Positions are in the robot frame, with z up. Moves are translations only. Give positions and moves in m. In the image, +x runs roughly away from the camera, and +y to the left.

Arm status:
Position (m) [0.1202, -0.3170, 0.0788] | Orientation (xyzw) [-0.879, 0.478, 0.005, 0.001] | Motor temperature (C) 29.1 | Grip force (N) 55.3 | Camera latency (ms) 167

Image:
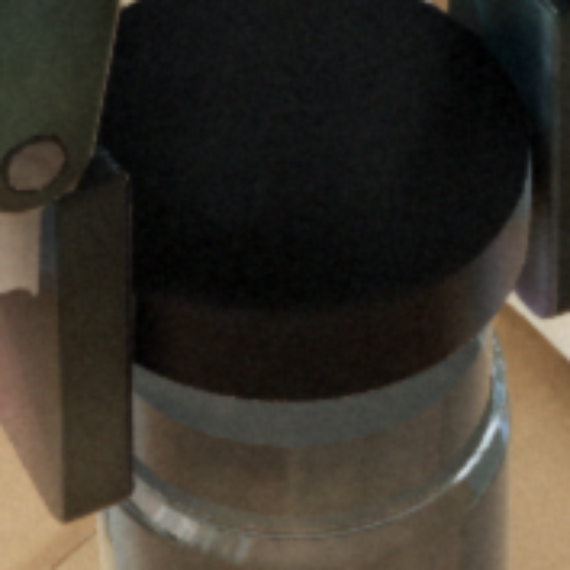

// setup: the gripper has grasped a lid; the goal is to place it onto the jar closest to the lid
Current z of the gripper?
0.0788 m
